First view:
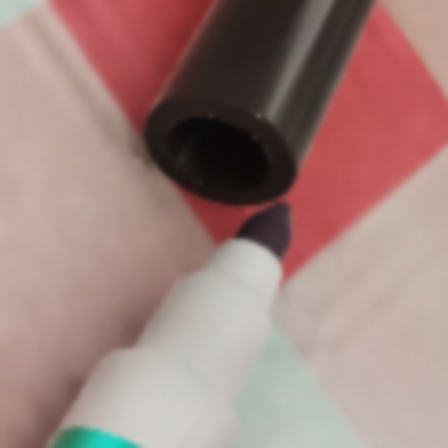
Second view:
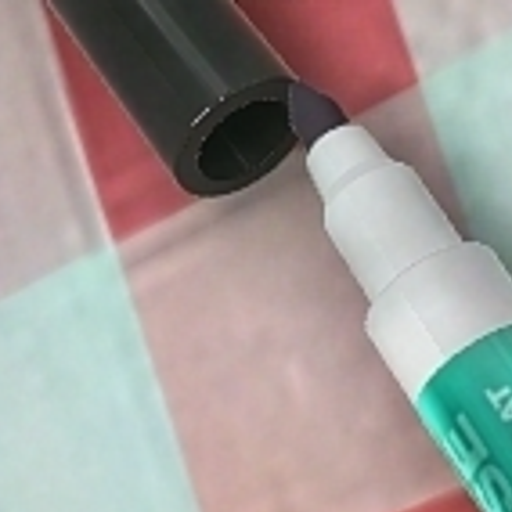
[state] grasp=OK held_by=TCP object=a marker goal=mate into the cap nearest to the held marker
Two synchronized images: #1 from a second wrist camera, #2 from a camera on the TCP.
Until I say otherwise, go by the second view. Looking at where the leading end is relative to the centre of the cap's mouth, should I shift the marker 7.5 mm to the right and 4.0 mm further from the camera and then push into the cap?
Not yet. That move goes the wrong way. Swing the marker's back end 4° to the right, pivoting on its leading end. Move the marker 7.5 mm to the left and 4.0 mm further from the camera. Then slide it straight in.
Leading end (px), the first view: (284,204)
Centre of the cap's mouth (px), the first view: (217,155)
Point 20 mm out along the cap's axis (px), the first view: (138,307)
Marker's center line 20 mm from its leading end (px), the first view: (197,349)
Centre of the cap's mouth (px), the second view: (244,141)
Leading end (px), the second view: (294,84)
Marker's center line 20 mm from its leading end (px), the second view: (396,240)
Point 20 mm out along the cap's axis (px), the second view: (355,284)
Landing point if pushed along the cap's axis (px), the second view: (289,77)
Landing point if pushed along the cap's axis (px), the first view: (287,198)

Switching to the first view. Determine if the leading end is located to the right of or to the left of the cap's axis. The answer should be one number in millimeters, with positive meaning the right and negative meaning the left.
+8.3

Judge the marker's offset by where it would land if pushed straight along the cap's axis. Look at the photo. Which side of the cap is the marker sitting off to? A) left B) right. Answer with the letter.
B
